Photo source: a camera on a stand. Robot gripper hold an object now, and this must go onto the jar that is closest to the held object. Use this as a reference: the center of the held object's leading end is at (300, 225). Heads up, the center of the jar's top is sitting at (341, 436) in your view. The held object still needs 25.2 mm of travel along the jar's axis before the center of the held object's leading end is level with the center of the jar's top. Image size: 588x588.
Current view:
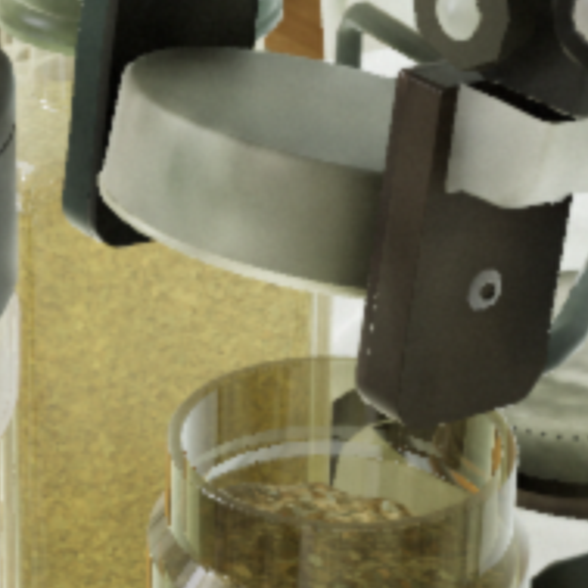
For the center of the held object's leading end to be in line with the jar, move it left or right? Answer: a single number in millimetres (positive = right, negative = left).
+5
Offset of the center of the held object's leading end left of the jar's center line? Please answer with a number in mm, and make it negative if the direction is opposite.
+5
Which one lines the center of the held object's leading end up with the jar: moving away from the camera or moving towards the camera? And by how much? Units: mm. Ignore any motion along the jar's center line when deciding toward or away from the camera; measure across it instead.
1 mm towards
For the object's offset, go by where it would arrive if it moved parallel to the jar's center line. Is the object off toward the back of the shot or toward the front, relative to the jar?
Toward the back
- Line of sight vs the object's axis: 73 degrees
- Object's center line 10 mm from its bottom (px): (320, 138)
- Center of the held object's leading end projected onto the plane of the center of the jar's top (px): (295, 429)
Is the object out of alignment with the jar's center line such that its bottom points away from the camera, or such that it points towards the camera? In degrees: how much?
8 degrees towards
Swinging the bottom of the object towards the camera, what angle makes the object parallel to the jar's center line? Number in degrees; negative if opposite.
-8
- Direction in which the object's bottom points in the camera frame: [-0.19, 0.96, 0.22]
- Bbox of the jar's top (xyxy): [165, 353, 516, 530]
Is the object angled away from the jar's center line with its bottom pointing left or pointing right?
Left
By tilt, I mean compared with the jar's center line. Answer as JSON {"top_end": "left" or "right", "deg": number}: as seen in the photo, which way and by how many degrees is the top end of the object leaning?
{"top_end": "right", "deg": 10}
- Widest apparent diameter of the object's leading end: 417 px
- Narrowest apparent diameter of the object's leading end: 121 px
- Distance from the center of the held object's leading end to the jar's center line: 5 mm
